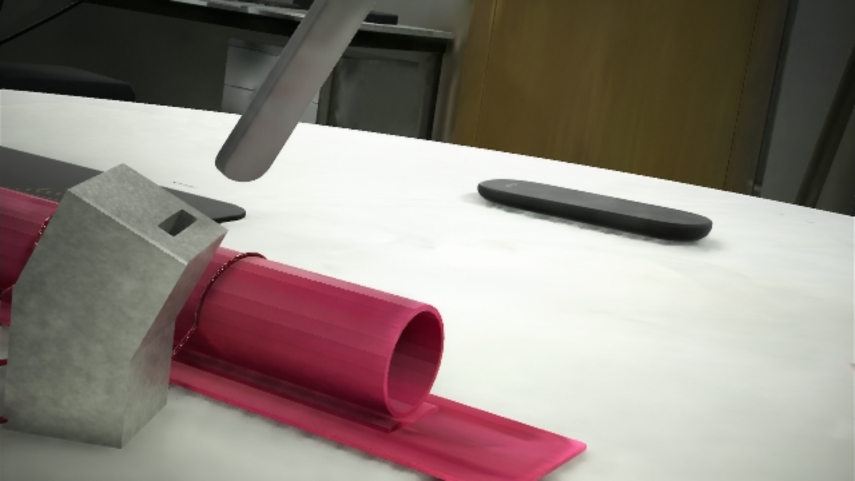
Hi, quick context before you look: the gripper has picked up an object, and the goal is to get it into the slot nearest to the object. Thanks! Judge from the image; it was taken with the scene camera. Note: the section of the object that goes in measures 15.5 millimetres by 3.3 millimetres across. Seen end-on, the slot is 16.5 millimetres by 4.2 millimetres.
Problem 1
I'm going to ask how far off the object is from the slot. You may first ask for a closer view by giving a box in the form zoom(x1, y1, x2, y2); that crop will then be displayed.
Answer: zoom(30, 10, 440, 420)
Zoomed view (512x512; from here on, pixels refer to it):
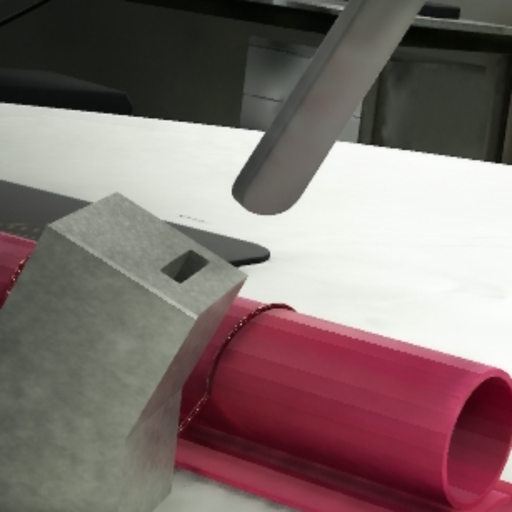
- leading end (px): (255, 209)
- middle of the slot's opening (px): (185, 266)
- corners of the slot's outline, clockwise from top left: (158, 270), (190, 248), (211, 262), (180, 284)
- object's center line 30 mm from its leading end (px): (354, 56)
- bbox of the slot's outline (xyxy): [158, 248, 211, 284]
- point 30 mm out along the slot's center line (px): (274, 114)
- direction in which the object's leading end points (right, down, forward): [-0.56, 0.79, 0.24]
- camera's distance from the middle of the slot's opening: 25.6 cm
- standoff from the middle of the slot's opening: 15.5 mm
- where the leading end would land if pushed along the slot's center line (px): (209, 286)

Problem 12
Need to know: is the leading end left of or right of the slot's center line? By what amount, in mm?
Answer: right, 5.0 mm

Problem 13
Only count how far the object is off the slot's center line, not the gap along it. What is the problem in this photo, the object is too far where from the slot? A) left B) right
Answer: B

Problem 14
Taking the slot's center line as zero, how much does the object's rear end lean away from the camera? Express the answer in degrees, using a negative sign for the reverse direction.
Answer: 0

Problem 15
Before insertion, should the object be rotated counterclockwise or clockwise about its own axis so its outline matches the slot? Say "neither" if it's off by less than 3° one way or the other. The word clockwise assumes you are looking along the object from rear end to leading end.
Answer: counterclockwise

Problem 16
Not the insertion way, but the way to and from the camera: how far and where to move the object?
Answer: 2.9 mm farther from the camera

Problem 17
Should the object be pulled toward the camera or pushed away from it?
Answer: pushed
